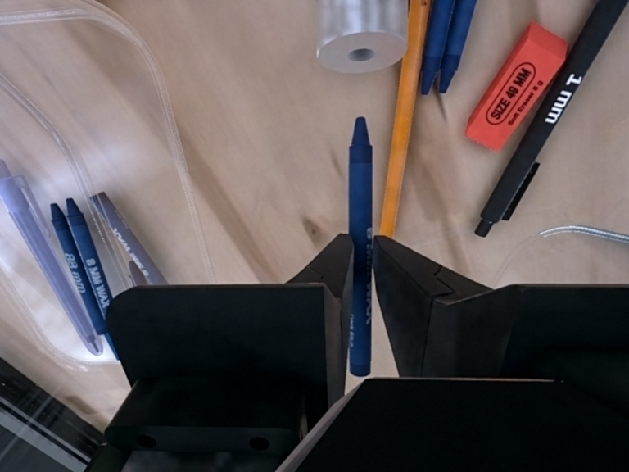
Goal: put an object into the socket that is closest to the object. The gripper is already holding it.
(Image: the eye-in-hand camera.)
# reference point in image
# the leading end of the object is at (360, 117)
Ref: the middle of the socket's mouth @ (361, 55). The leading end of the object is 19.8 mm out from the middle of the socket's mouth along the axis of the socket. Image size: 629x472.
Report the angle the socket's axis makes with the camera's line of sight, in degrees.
67
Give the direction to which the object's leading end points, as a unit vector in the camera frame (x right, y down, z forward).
[-0.02, -0.99, -0.13]
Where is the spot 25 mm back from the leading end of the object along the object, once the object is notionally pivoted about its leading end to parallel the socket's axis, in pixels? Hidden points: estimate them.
(361, 194)
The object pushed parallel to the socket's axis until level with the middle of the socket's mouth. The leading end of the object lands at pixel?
(360, 53)
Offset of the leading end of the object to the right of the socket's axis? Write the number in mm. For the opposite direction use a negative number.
0
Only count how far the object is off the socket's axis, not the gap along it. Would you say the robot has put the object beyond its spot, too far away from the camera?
No
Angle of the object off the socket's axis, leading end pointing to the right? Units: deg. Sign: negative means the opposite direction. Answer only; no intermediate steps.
+1
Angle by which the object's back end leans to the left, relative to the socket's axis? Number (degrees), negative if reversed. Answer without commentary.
+1
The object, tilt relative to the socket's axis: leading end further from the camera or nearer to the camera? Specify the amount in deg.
1° nearer
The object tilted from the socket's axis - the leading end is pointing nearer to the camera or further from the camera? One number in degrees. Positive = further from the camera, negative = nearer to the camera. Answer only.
-1
